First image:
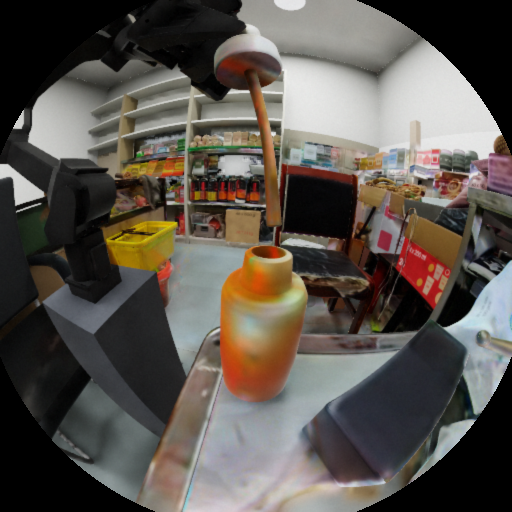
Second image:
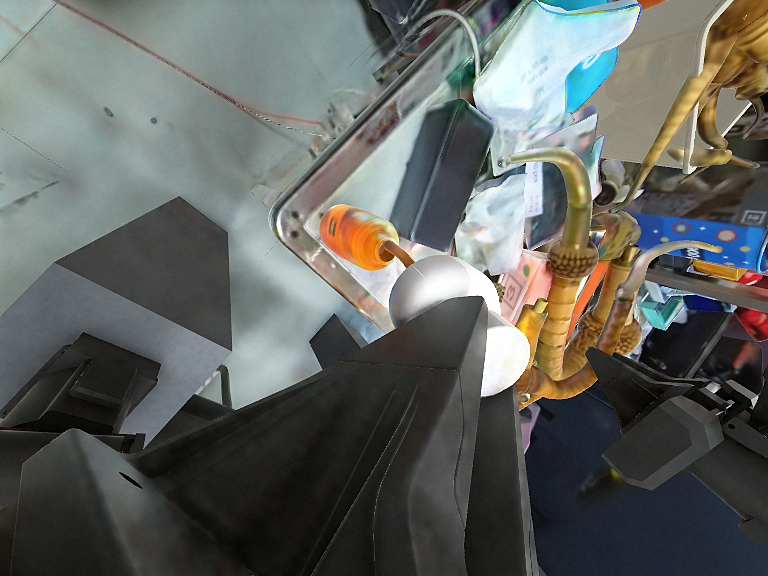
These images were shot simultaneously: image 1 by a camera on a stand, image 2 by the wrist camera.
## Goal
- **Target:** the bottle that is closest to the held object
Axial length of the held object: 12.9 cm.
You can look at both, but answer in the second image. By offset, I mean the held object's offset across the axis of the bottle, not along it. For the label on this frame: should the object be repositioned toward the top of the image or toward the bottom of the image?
Bottom

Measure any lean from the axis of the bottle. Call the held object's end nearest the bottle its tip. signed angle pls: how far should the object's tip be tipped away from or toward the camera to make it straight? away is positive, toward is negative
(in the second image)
-14°

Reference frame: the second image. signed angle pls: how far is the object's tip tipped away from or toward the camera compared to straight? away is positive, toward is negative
+14°

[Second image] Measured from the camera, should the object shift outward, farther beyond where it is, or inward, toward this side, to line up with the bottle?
Outward

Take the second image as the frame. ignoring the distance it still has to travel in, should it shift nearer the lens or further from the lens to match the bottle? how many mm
further from the lens, 7.2 mm

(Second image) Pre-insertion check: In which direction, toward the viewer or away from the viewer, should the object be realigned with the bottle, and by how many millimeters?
Away from the viewer, 7.2 mm

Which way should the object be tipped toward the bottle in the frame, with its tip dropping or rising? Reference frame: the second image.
dropping

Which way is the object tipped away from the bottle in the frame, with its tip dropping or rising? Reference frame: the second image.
rising
